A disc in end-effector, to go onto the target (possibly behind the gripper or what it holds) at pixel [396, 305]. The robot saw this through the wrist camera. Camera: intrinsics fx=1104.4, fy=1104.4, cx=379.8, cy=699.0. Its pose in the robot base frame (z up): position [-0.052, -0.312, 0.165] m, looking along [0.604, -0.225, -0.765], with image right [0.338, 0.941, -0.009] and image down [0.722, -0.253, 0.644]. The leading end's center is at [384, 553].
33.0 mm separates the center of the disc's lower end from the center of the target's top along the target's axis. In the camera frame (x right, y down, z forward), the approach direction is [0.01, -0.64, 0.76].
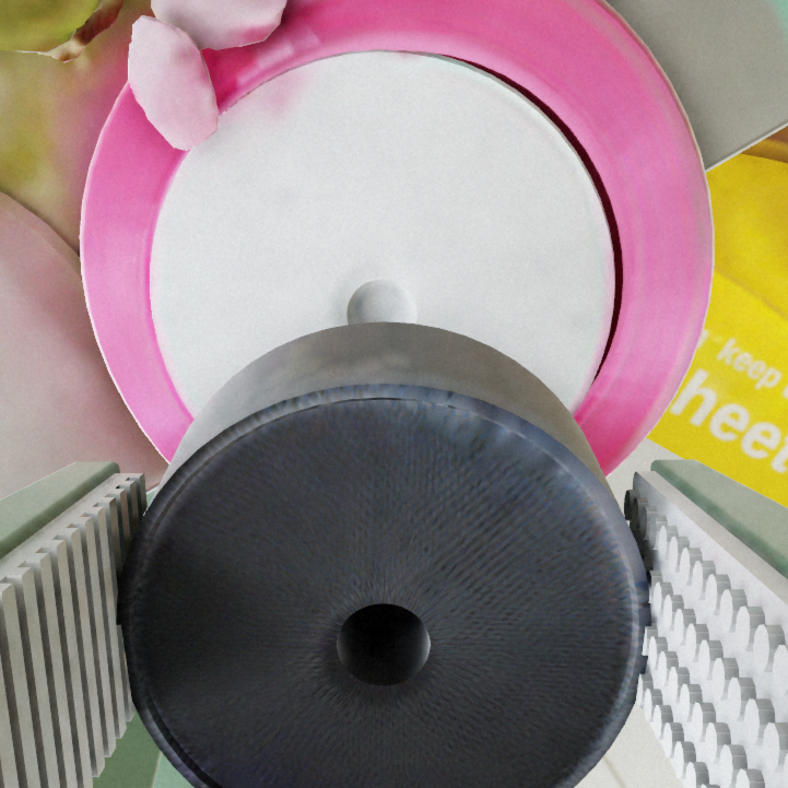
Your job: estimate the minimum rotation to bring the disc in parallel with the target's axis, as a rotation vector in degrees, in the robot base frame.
[3, 8, 0]
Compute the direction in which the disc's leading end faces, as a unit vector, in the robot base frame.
[0.15, -0.05, -0.99]
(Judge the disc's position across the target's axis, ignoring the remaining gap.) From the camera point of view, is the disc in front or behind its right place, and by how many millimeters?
Behind, 15.9 mm
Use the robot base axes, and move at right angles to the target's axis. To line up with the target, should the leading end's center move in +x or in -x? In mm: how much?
-x, 14.6 mm
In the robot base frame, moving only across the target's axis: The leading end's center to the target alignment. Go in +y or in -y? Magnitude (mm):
+y, 6.6 mm
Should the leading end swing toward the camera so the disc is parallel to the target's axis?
yes
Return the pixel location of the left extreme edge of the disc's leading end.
[160, 552]
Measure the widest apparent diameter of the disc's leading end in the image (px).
450 px
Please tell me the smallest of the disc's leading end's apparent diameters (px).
416 px
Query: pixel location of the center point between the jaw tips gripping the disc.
[384, 570]
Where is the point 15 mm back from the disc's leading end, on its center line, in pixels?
[383, 612]
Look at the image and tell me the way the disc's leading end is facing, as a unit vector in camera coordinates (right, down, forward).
[0.01, -0.52, 0.86]
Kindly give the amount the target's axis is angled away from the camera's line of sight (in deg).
20.5°
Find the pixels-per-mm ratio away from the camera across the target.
7.8
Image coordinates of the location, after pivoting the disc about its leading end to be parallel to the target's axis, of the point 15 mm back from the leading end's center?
[383, 632]
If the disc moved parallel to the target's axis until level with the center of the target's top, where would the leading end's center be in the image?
[386, 421]
